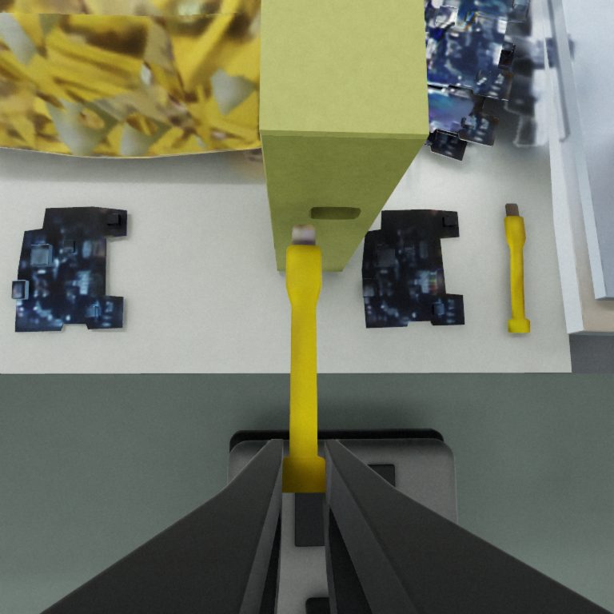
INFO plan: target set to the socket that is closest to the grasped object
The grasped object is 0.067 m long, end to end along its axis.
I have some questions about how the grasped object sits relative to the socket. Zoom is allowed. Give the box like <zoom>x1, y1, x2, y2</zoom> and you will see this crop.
<zoom>190, 150, 380, 340</zoom>
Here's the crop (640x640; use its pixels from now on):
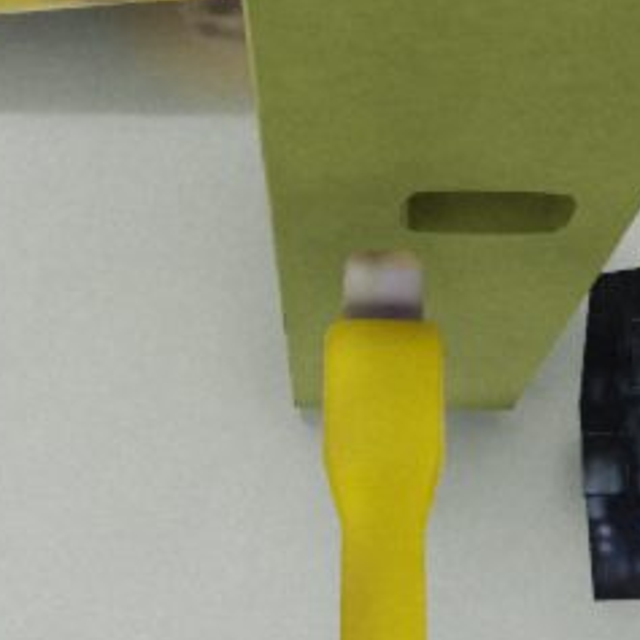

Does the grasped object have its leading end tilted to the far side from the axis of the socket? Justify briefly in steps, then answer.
If it were straight, the grasped object would be seen about 71° from end-on
It's seen about 58° from end-on
Its rear end leans 71 - 58 = 13° to the near side, so its leading end points to the far side
Final answer: Yes

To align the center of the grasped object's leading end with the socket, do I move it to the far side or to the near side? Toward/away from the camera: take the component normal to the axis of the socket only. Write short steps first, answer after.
Leading end at (383, 255), socket at (487, 213)
Gap along the axis ≈ 6.2 mm
Pushed straight in, it lands at (383, 183)
Its miss has a component of 31.0 px to the near side
Scale that way ≈ 4.34 px/mm
Offset = 31.0 / 4.34 = 7.1 mm
Final answer: Far side

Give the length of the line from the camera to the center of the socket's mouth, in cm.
12.0 cm

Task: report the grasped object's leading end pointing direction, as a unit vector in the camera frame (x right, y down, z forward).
[0.00, -0.94, 0.35]

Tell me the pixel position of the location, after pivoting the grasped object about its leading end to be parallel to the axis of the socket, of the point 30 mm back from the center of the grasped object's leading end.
(383, 621)
